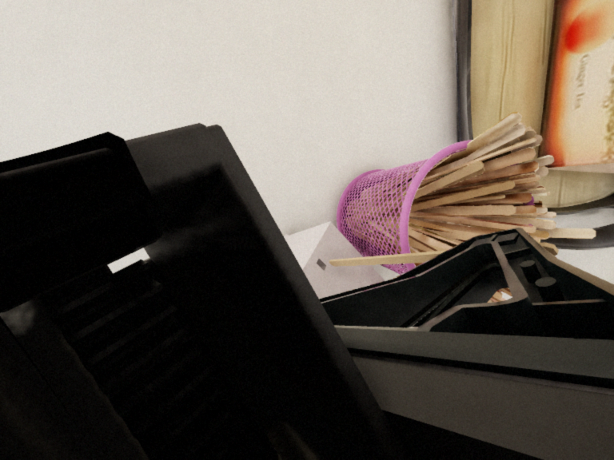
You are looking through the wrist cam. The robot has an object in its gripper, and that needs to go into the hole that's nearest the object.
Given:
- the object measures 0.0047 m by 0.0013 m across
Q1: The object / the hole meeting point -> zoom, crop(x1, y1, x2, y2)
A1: crop(300, 210, 400, 310)
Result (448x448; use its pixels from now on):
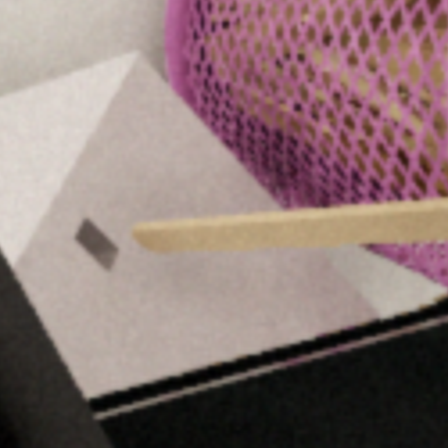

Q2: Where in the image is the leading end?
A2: x=139, y=238

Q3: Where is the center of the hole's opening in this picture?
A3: x=97, y=244

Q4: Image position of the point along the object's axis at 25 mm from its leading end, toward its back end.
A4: x=256, y=231

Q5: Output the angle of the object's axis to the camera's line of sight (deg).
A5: 32

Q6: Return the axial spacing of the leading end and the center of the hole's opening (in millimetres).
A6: 5.6

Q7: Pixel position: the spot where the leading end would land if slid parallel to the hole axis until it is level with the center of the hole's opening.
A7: x=112, y=243

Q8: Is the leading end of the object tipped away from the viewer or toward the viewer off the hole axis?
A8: away

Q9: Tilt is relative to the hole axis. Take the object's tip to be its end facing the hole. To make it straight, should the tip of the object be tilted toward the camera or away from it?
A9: The tip should be tilted 11° toward the camera.

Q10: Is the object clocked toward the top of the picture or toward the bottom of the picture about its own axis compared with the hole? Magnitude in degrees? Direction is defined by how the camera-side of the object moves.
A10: Unclear from this view: somewhere between 7° up and 24° down. A closer look or another angle would help.

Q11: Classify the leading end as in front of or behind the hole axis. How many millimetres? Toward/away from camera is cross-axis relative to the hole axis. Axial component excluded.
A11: 2.6 mm behind

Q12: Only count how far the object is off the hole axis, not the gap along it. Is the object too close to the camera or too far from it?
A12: Too far

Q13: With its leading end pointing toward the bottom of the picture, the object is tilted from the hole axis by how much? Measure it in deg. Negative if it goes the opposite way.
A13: -3

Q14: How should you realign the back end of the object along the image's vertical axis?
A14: Tilt it up
